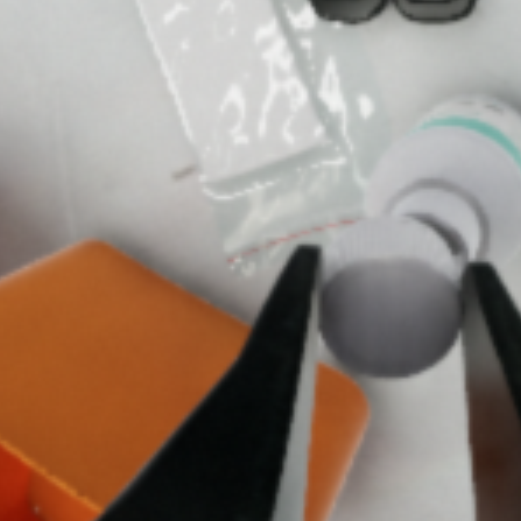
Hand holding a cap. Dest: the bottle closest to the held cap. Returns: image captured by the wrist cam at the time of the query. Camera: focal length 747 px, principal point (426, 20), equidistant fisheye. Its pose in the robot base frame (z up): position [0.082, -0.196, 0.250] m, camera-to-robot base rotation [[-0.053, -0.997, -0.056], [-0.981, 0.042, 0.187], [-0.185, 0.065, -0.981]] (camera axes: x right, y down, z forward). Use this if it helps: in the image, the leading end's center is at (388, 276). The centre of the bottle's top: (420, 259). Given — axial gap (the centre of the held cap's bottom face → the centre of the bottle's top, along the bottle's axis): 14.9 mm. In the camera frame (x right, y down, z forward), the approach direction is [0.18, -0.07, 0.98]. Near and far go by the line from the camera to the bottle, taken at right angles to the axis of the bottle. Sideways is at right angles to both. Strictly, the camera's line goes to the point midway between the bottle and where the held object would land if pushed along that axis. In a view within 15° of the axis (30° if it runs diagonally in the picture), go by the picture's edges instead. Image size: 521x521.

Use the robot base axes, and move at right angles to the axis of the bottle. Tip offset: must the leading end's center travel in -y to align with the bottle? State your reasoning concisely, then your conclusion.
Move right ≈ 4.1 mm, along [-0.50, -0.86, 0.00]
Move away from the camera ≈ -0.4 mm, along [-0.86, 0.50, 0.00]
y: 4.1 × -0.86 + -0.4 × 0.5 = -3.7 mm
So: Yes
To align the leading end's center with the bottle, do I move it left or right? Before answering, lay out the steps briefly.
Leading end at (388, 276), bottle at (420, 259)
Gap along the axis ≈ 14.9 mm
Pushed straight on, it lands at (403, 251)
Its miss has a component of 18.2 px left
Scale that way ≈ 4.41 px/mm
Offset = 18.2 / 4.41 = 4.1 mm
So: Right
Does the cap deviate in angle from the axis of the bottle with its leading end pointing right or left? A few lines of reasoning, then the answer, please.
Leading end at (388, 276)
20 mm back along its center line: (390, 319)
If it were straight, that would be at (363, 318)
The difference has a component of 24.7 px right
At about 5.44 px/mm, that's 24.7 / 5.44 = 4.5 mm
Its tail end leans asin(4.5 / 20) = 13° that way, so its leading end points left
So: Left
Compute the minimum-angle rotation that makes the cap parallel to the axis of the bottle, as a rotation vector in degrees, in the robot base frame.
[-15, 1, 0]
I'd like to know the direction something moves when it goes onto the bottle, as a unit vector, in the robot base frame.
[0.00, 0.00, -1.00]
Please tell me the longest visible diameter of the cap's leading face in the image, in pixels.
134 px
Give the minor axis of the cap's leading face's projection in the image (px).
120 px
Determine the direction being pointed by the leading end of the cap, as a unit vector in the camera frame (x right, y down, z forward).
[-0.07, -0.07, 1.00]
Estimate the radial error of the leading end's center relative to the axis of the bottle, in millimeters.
4.2 mm
